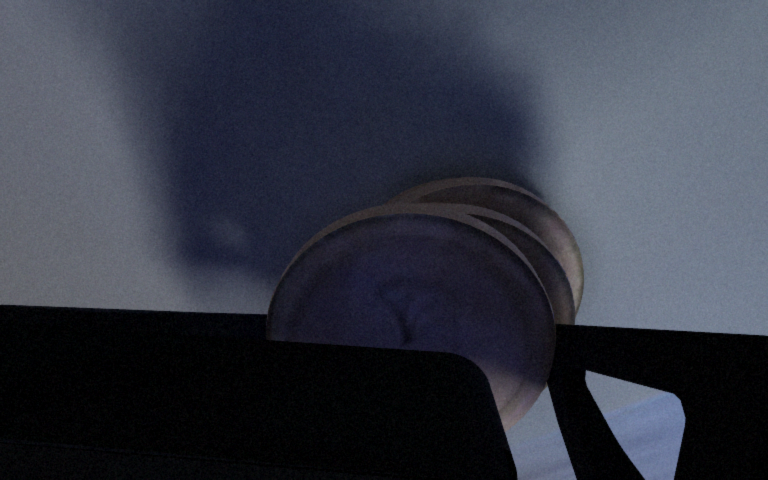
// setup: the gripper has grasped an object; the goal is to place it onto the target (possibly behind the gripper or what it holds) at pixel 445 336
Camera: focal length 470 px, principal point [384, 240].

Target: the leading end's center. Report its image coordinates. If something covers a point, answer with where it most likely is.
[408, 333]
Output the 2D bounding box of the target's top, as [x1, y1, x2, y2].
[314, 212, 577, 436]
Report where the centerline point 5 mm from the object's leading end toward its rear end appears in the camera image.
[408, 342]
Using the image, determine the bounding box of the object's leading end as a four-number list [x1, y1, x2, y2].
[274, 201, 548, 439]
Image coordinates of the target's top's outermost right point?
[577, 311]
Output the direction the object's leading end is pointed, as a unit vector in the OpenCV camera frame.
[0.07, -0.36, 0.93]
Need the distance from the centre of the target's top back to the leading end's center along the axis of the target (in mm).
4 mm
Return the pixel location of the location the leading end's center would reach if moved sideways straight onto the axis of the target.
[448, 344]
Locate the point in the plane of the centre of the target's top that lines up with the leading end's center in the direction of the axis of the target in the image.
[407, 324]
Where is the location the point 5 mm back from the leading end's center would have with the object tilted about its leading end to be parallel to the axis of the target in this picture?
[409, 343]
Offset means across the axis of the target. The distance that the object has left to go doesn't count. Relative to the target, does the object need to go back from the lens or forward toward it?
Back from the lens, 6 mm.
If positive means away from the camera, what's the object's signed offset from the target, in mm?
-6 mm
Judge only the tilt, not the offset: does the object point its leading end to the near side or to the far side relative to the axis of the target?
Far side
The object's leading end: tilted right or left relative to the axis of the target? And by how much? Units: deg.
Right, 4.8 degrees
